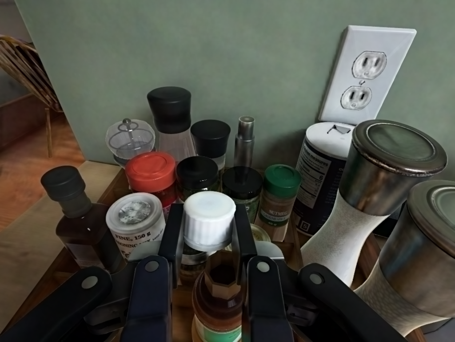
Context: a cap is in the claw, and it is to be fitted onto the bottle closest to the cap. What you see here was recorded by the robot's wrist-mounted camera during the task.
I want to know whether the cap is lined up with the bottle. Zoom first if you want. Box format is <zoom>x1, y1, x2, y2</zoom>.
<zoom>140, 170, 280, 310</zoom>
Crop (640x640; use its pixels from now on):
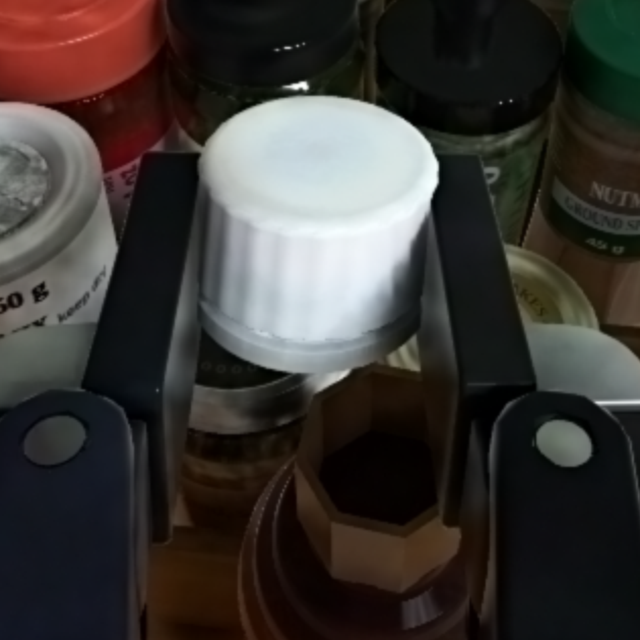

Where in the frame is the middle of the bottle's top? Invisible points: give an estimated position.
[386, 442]

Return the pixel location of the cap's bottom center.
[312, 283]

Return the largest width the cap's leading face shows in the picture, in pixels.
243 px

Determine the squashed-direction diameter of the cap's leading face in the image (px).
167 px

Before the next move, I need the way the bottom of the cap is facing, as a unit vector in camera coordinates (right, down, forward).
[-0.08, 0.90, 0.44]

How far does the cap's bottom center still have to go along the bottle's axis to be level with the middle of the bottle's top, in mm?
25.1 mm

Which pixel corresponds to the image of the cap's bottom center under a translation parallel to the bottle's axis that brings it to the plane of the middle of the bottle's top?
[316, 393]

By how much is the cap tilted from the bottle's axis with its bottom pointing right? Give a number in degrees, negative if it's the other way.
-3

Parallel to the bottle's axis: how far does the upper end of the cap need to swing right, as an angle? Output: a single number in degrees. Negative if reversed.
-3

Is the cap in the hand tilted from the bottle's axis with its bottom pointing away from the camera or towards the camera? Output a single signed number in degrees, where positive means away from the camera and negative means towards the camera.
-13

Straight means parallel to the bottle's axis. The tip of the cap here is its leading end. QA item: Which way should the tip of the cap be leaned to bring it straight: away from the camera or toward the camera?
The tip should be leaned 13° away from the camera.

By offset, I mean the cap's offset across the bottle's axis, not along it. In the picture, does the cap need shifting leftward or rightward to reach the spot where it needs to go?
It needs shifting rightward.

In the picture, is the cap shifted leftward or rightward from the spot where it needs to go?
It's shifted leftward.

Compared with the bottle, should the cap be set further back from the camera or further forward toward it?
Further forward

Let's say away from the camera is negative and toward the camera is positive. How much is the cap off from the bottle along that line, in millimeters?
-7.3 mm
